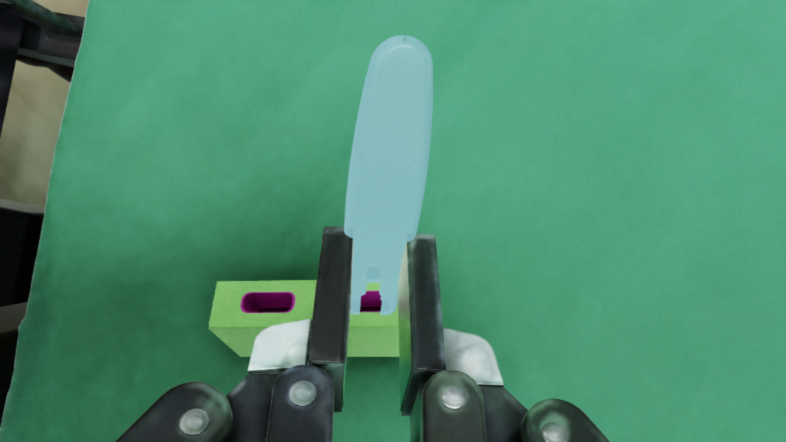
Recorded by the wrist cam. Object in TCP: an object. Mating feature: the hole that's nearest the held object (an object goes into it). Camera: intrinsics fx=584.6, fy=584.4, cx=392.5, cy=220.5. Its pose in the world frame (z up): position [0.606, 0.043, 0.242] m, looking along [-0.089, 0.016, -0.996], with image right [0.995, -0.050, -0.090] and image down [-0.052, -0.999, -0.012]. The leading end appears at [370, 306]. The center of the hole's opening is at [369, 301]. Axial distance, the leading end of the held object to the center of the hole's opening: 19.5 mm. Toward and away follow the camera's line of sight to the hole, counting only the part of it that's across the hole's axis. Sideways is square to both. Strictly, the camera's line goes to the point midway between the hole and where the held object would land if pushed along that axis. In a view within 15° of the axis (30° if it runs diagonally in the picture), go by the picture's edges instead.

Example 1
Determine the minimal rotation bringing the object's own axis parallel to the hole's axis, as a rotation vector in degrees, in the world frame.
[-2, -9, 5]

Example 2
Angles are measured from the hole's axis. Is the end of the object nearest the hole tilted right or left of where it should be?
left

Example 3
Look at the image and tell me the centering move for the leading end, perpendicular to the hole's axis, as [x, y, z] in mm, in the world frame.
[-3.1, 8.3, -4.5]

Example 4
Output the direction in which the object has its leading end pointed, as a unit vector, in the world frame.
[-0.18, -0.45, -0.88]

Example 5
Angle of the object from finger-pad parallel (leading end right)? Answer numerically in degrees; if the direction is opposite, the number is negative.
0

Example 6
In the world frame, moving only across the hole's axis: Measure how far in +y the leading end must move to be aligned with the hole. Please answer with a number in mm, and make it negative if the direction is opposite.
8.3

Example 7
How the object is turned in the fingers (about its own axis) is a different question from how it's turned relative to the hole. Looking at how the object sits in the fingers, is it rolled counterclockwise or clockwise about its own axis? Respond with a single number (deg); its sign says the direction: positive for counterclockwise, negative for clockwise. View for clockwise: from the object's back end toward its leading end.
1

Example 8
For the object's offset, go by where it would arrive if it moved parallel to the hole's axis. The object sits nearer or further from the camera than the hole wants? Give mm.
Nearer, 9.9 mm.

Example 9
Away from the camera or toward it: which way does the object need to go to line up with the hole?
away

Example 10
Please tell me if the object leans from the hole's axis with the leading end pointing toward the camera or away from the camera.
Away

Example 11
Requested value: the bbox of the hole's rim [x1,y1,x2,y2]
[343, 291, 395, 311]

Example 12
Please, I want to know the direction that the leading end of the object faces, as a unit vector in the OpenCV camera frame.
[-0.08, 0.47, 0.88]

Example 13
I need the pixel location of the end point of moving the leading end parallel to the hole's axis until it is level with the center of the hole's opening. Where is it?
[377, 326]

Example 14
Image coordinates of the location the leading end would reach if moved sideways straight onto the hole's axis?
[361, 279]
